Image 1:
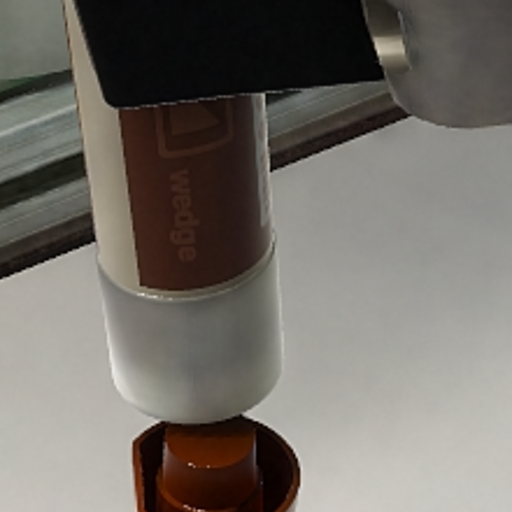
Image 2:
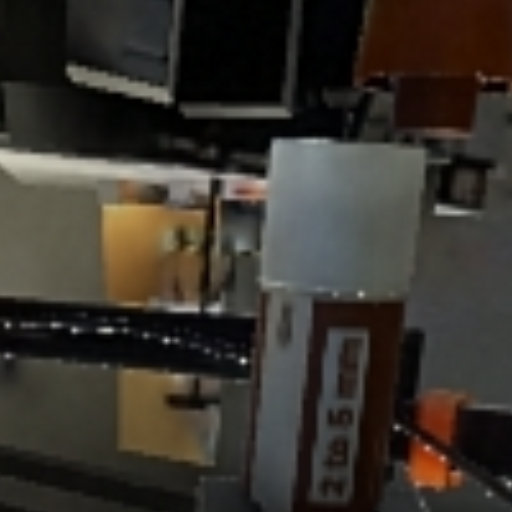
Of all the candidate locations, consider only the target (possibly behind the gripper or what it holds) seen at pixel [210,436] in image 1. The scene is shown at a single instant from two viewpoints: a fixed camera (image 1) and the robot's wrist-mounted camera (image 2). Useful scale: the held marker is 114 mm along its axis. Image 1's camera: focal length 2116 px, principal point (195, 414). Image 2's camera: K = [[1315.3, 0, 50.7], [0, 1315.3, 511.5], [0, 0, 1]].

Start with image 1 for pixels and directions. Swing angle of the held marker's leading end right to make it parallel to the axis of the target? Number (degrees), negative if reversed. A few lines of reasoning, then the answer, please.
Leading end at (198, 366)
20 mm back along its center line: (182, 213)
If it were straight, that would be at (198, 212)
The difference has a component of 16.4 px left
At about 10.31 px/mm, that's 16.4 / 10.31 = 1.6 mm
Its back end leans asin(1.6 / 20) = 5° that way, so its leading end points right
Answer: -5
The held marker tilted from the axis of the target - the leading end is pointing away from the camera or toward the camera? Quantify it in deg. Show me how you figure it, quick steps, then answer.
If it were straight, the held marker would be seen about 48° from end-on
It's seen about 48° from end-on
Its back end leans 48 - 48 = 0°
Answer: 0 degrees
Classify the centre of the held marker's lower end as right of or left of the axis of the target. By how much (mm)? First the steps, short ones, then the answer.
Leading end at (198, 366), target at (210, 436)
Gap along the axis ≈ 1.4 mm
Pushed straight on, it lands at (198, 376)
Its miss has a component of 12.3 px left
Scale that way ≈ 9.77 px/mm
Offset = 12.3 / 9.77 = 1.3 mm
Answer: left, 1.3 mm
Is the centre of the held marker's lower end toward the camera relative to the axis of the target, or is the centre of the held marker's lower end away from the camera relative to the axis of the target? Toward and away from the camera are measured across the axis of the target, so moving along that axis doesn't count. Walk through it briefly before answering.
Image 1: leading end at (198, 366), target at (210, 436)
Image 2: leading end at (349, 142), target at (430, 133)
Let g be the gap along the axis, d the offset away from image 1's camera, and s the offset to the right in image 1
s ≈ -1.3 mm
In image 1 it looks 7.2 mm out along the axis: 0.72 g + 0.69 d = 7.2
In image 2 it looks -9.1 mm across the axis (right is positive): -0.99 d + 0.13 s = -9.1
Solving: g = 1.4 mm, d = 9.0 mm
Answer: away
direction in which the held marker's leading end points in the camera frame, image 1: [0.08, 0.73, 0.68]
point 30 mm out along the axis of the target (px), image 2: (400, 394)
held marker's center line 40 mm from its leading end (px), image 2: (312, 475)
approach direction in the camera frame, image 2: [0.06, -0.98, -0.20]
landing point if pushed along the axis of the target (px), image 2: (350, 130)
